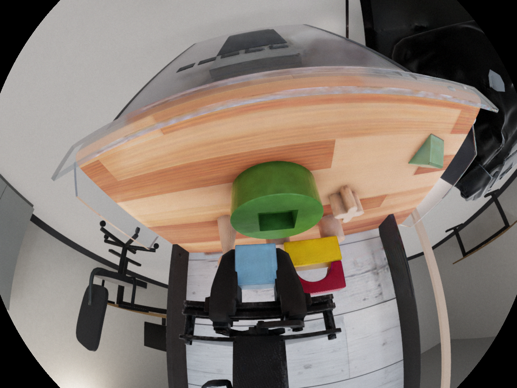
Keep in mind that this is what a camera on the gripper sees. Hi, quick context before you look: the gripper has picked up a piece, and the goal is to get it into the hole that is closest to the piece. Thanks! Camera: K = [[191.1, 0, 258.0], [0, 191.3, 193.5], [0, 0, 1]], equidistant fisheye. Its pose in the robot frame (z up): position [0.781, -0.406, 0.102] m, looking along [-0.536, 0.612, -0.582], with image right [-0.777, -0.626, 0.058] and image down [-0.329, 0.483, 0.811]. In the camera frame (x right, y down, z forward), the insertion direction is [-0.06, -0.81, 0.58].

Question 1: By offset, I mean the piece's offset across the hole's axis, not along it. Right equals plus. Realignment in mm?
19.1 mm

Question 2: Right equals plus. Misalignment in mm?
-19.1 mm

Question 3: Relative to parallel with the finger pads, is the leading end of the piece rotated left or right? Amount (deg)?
0 deg

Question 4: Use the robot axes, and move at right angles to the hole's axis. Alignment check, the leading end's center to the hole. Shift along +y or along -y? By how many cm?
1.33 cm -y

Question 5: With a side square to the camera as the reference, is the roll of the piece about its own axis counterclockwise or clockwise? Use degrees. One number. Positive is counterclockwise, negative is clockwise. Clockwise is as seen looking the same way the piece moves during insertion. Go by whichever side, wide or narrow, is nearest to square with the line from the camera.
2

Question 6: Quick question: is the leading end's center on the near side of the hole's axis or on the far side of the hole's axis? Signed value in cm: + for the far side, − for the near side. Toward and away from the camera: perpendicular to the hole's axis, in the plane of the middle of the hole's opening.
0.03

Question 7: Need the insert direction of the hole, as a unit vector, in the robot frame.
[0.00, 0.00, -1.00]

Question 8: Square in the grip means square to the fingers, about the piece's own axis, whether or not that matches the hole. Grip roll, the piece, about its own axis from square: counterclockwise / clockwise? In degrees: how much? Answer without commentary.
0 deg

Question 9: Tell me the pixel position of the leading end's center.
[256, 250]

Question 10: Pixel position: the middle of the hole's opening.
[277, 221]

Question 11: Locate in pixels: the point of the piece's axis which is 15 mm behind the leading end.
[256, 269]

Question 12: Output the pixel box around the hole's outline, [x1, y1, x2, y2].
[257, 209, 298, 231]

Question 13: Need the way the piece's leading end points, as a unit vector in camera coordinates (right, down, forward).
[-0.04, -0.81, 0.58]

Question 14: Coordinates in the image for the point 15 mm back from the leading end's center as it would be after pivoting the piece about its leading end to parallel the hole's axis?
[257, 269]

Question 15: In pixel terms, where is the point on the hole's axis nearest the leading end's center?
[280, 248]

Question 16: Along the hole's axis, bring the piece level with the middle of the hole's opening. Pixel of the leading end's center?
[254, 223]
